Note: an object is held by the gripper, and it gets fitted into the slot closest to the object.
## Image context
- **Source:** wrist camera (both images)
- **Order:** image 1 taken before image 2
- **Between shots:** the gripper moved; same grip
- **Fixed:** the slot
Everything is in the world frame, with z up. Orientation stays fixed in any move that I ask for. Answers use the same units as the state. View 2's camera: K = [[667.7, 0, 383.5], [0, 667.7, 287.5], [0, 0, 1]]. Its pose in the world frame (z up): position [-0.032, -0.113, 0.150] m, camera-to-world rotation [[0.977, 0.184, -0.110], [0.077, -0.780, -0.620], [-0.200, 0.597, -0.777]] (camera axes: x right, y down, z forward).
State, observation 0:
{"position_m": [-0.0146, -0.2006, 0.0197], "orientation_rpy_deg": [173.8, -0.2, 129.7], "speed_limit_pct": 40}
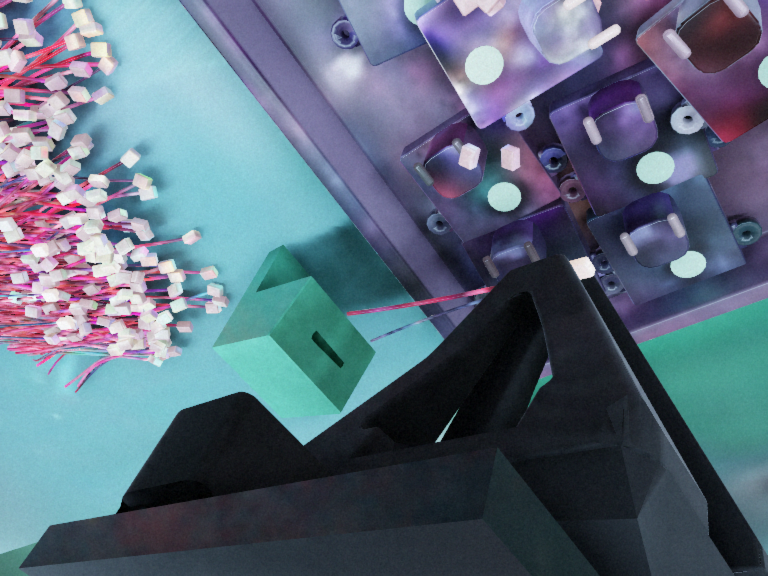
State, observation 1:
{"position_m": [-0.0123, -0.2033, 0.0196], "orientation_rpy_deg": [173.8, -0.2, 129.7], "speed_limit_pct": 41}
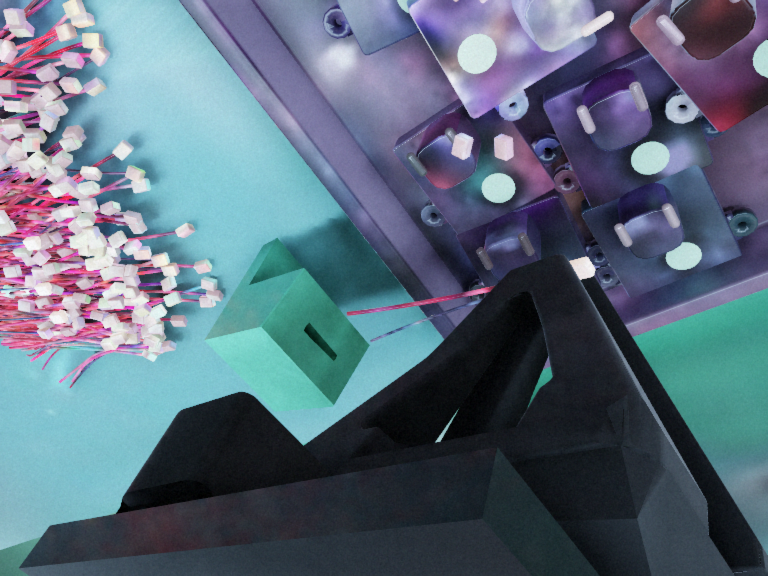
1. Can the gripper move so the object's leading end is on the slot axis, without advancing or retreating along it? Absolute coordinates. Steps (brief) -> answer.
Now at [-0.0123, -0.2033, 0.0196]
Move by [-0.0003, -0.0010, 0.0029]
x: -0.0123 - 0.0003 = -0.0126
y: -0.2033 - 0.0010 = -0.2043
z: 0.0196 + 0.0029 = 0.0225
Final answer: [-0.0126, -0.2043, 0.0225]
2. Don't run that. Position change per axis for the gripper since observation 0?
[0.0023, -0.0027, -0.0001]
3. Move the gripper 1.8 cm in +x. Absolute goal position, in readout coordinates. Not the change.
[0.0057, -0.2033, 0.0196]
